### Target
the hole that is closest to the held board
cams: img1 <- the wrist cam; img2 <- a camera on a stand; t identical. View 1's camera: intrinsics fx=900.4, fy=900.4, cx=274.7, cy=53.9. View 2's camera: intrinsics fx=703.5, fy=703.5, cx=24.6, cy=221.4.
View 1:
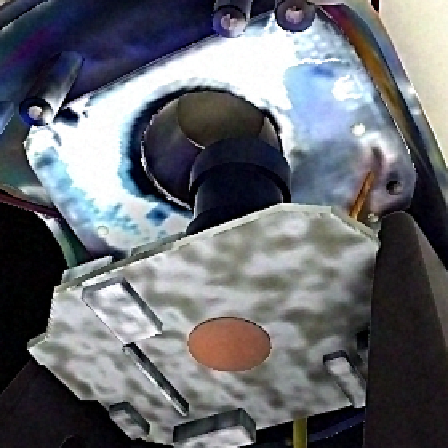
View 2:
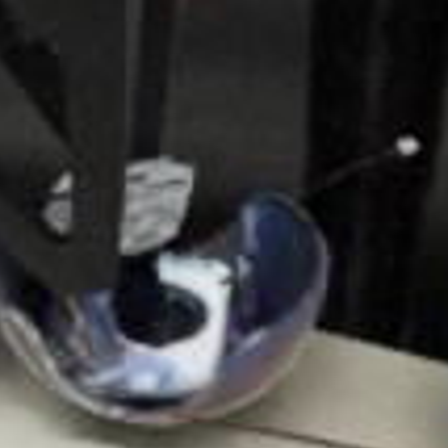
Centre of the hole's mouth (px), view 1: [212, 155]
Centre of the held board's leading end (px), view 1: [241, 173]
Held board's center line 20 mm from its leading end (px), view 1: [235, 267]
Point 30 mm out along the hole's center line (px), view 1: [188, 269]
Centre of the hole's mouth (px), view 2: [156, 316]
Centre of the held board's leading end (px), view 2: [142, 312]
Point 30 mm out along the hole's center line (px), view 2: [148, 224]
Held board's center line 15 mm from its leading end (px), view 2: [129, 264]
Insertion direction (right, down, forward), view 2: [0.16, 0.86, 0.49]
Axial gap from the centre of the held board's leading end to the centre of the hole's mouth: 5.2 mm
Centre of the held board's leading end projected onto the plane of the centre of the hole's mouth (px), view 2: [144, 327]
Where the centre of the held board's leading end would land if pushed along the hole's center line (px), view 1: [244, 156]

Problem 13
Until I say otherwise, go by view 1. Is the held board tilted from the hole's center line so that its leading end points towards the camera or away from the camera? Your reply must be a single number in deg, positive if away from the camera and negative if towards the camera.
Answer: -9.4

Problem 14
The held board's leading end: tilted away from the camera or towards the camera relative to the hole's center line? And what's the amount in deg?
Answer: 9.4 degrees towards

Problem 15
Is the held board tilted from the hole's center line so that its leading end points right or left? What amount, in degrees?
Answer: 3.3 degrees left

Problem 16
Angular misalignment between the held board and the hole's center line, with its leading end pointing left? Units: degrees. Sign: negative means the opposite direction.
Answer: 3.3

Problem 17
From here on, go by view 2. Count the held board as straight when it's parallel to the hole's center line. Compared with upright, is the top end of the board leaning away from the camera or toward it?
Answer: away

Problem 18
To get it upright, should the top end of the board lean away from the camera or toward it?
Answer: toward
